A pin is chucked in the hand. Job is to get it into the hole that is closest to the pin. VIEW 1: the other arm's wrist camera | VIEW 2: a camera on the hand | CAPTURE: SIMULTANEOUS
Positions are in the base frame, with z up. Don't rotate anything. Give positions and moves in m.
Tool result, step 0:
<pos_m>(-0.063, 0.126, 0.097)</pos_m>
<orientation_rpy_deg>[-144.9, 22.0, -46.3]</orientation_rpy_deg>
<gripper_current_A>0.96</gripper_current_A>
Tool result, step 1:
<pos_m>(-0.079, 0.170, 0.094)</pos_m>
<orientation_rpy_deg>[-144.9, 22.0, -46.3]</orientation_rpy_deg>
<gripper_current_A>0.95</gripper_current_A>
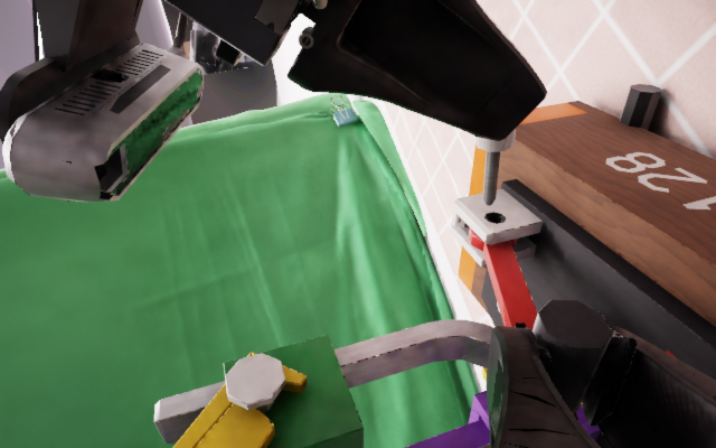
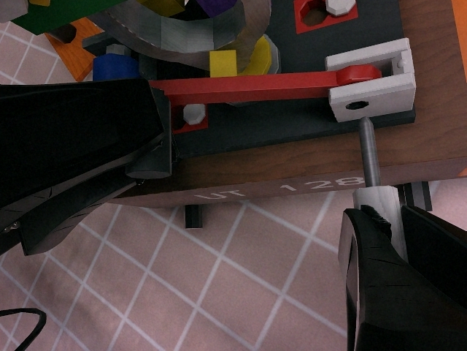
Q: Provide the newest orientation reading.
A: [-144.9, 22.0, -46.3]

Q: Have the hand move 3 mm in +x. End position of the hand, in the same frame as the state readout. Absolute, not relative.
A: (-0.076, 0.170, 0.094)
